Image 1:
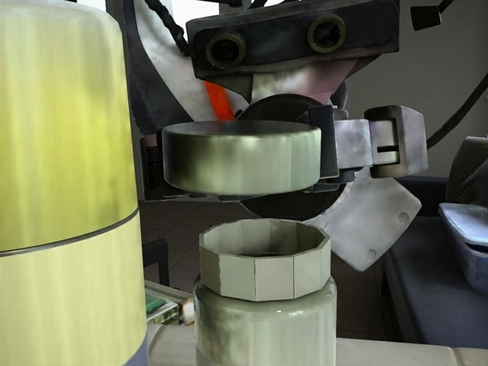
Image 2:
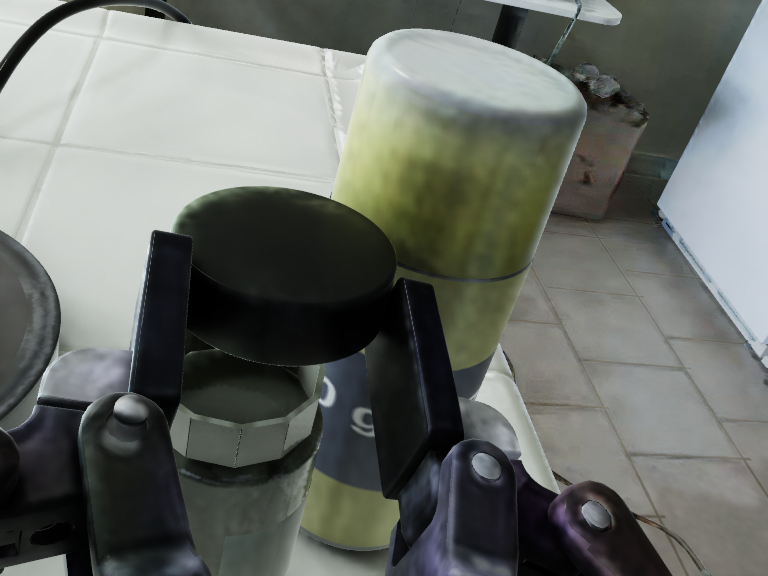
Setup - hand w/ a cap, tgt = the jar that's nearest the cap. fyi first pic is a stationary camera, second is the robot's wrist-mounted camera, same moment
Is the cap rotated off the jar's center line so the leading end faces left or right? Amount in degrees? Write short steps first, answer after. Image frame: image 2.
Leading end at (277, 298)
10 mm back along its center line: (284, 257)
If it were straight, that would be at (285, 258)
The difference has a component of 1.5 px left
At about 5.11 px/mm, that's 1.5 / 5.11 = 0.3 mm
Its upper end leans asin(0.3 / 10) = 2° that way, so its leading end points right
Final answer: right, 2°

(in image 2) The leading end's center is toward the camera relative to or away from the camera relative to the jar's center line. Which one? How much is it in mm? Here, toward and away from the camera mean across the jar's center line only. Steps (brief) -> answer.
Image 2: leading end at (277, 298), jar at (238, 362)
Image 1: leading end at (241, 177), jar at (262, 235)
Let g be the gap along the axis, d the offset away from image 2's camera, and s the offset to the right in image 2
s ≈ 5.5 mm
In image 2 it looks 14.2 mm out along the axis: 0.75 g + 0.66 d - 0.01 s = 14.2
In image 1 it looks 16.8 mm out along the axis: 0.95 g - 0.29 d + 0.09 s = 16.8
Solving: g = 17.6 mm, d = 1.6 mm
Final answer: away, 1.6 mm
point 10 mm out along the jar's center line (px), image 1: (262, 202)
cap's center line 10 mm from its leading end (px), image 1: (241, 142)
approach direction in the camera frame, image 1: [0.02, 0.98, 0.19]
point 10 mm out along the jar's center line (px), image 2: (244, 327)
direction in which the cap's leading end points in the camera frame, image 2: [-0.20, 0.81, 0.55]
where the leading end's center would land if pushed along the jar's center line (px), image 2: (265, 362)
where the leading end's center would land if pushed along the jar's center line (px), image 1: (243, 236)
